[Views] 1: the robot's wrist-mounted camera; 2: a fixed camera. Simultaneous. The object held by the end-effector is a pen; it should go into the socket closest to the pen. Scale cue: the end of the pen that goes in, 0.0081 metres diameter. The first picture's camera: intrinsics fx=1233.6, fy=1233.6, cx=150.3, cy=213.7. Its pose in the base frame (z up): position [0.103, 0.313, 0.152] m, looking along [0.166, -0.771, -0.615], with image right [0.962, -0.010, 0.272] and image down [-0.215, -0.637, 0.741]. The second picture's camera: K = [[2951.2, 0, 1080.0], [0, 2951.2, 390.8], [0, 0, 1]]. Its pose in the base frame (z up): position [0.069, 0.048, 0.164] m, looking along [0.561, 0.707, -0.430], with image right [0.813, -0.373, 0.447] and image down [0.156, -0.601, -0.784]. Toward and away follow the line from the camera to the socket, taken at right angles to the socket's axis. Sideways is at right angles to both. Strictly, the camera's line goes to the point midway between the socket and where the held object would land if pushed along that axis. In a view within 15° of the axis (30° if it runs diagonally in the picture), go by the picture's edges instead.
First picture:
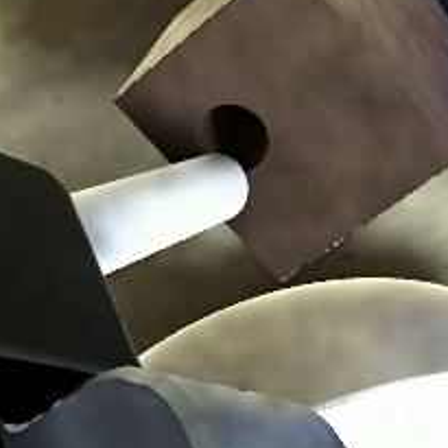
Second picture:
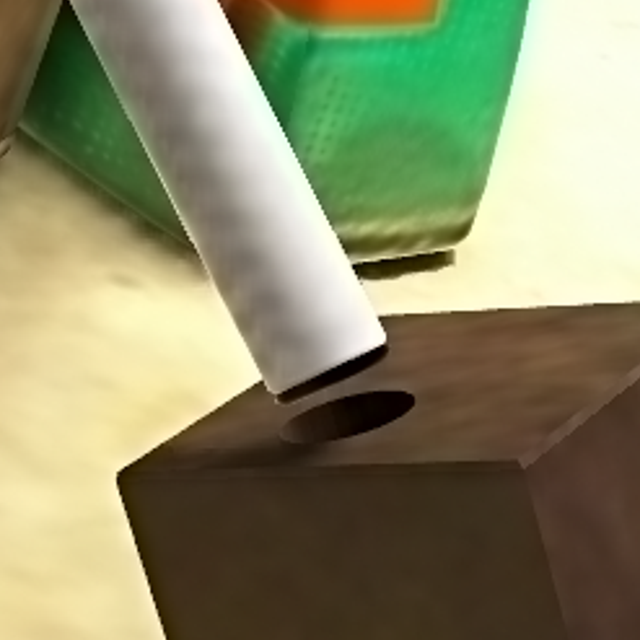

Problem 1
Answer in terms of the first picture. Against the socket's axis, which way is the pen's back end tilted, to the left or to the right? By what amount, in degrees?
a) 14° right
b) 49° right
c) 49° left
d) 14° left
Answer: d
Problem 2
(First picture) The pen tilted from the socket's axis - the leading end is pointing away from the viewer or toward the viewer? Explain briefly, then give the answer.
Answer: Leading end at [219, 186]
30 mm back along its center line: [118, 223]
If it were straight, that would be at [158, 314]
The difference has a component of 54.7 px toward the viewer
At about 8.47 px/mm, that's 54.7 / 8.47 = 6.5 mm
Its back end leans asin(6.5 / 30) = 13° that way, so its leading end points away from the viewer
So: Away
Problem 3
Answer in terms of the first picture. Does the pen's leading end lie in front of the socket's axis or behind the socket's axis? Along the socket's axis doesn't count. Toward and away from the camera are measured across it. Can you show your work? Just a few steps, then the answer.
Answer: The first picture: leading end at [219, 186], socket at [231, 139]
The second picture: leading end at [337, 383], socket at [347, 416]
Let g be the gap along the axis, d the offset away from the first picture's camera, and s the offset to the right in the first picture
s ≈ 1.1 mm
In the first picture it looks 5.7 mm out along the axis: 0.44 g + 0.9 d - 0.01 s = 5.7
In the second picture it looks 2.2 mm out along the axis: 0.96 g - 0.28 d - 0.07 s = 2.2
Solving: g = 3.7 mm, d = 4.5 mm
So: Behind
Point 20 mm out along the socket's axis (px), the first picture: [195, 212]
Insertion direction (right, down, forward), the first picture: [0.25, -0.45, 0.86]
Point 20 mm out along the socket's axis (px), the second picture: [265, 128]
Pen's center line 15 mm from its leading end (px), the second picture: [230, 172]
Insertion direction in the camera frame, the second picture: [0.18, 0.92, 0.34]
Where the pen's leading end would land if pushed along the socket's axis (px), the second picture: [352, 436]
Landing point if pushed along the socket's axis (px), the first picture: [225, 173]
